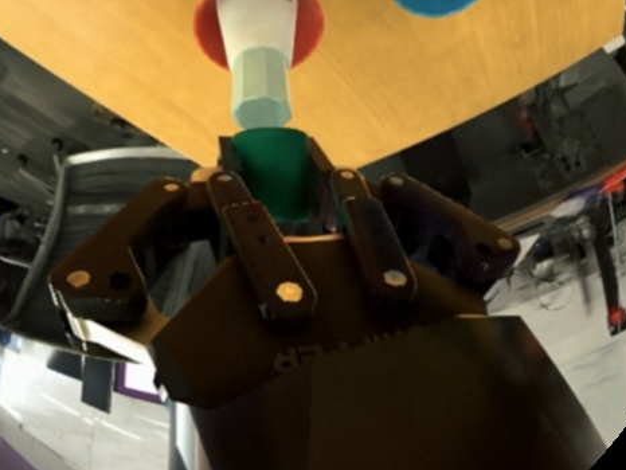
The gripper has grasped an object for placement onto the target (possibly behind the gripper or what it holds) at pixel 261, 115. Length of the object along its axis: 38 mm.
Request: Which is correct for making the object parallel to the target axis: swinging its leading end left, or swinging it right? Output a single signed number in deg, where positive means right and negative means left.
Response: -1.5

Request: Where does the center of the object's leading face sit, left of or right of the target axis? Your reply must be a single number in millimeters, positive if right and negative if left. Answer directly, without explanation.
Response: 3.5

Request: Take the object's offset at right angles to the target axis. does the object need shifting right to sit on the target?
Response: no

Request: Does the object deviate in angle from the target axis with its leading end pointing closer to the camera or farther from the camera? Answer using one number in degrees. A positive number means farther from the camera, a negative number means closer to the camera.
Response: -22.3
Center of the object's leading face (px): (270, 135)
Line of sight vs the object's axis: 76.5°
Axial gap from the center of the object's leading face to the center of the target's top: 12.1 mm
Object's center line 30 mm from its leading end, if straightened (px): (272, 196)
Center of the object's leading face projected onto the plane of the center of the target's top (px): (269, 114)
